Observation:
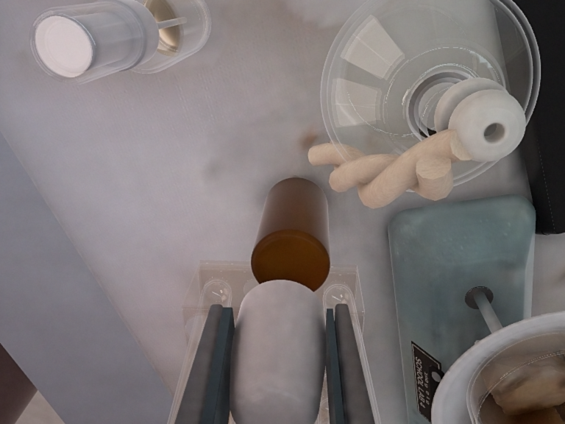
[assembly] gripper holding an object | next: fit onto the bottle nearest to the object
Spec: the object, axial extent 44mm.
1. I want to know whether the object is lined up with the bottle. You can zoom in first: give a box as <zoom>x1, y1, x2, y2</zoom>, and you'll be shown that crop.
<zoom>90, 94, 420, 424</zoom>
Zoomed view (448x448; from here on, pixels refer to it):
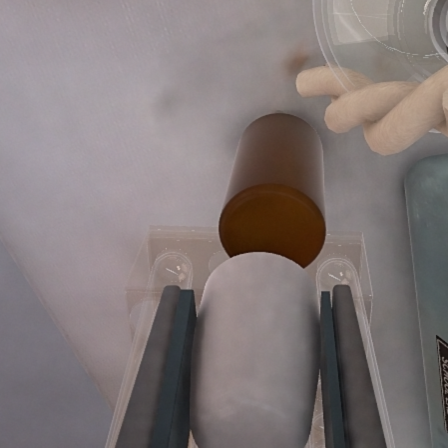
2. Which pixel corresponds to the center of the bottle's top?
(272,236)
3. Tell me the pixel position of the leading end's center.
(260,299)
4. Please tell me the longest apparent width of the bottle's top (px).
102
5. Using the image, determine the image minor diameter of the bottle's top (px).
87
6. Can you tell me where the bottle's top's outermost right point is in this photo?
(324,241)
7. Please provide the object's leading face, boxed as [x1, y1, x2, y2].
[203, 251, 318, 344]
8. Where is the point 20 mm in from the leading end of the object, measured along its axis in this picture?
(256,355)
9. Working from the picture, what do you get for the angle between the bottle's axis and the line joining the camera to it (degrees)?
33
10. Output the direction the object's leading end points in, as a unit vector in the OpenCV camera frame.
[0.05, -0.42, 0.90]
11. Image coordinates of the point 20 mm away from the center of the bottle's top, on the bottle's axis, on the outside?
(269,278)
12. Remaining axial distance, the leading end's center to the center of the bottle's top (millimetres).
25.2 mm
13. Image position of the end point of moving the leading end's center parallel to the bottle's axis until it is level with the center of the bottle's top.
(265,244)
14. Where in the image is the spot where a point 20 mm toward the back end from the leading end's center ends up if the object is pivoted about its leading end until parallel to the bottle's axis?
(255,356)
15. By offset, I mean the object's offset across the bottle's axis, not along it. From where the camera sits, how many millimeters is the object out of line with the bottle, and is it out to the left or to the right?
1.8 mm, to the left
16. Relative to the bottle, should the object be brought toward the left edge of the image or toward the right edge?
It should be brought toward the right edge.
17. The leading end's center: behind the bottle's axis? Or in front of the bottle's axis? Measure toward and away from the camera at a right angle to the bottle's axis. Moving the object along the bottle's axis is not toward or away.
behind
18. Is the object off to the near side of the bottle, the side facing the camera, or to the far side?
far
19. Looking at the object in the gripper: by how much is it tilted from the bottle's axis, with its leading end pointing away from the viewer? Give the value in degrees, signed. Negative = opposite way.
+1
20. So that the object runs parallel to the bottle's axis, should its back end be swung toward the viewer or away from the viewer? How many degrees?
1° away
